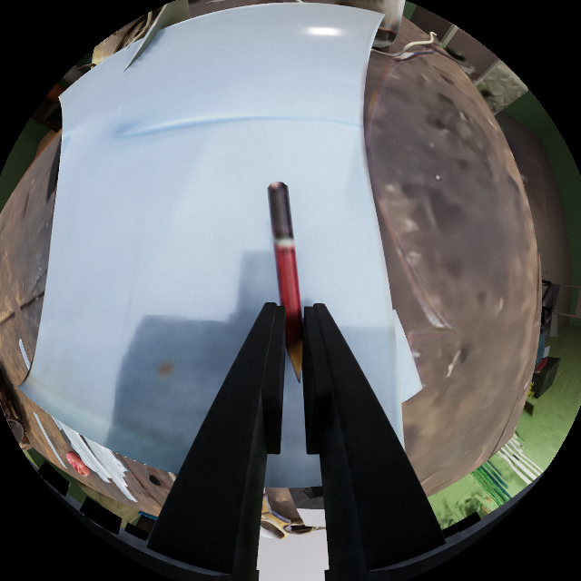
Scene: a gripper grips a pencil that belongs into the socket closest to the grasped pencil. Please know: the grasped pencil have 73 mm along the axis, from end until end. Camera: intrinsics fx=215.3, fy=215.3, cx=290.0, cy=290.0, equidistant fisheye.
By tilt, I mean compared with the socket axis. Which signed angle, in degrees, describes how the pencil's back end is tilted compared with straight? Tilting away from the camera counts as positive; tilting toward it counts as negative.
-2°
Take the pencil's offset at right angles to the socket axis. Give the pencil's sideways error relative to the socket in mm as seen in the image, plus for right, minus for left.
+5.6 mm
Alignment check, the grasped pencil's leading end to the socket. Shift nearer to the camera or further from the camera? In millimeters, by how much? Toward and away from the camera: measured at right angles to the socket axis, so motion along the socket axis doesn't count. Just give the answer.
3.2 mm further
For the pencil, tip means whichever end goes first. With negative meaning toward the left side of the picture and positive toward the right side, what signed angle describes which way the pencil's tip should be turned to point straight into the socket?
+6°
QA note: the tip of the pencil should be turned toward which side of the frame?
Right
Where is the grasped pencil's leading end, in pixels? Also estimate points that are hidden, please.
[299, 382]
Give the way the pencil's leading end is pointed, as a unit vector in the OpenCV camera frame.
[0.11, 0.99, 0.10]
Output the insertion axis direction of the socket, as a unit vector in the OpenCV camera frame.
[0.22, 0.97, 0.06]
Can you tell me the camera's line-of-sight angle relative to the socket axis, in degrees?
33
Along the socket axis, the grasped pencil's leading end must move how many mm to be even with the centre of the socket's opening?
78.2 mm
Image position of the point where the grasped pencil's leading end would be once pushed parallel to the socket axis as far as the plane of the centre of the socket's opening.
[327, 491]
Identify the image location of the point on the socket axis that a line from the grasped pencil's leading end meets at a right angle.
[284, 382]
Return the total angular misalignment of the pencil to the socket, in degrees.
6
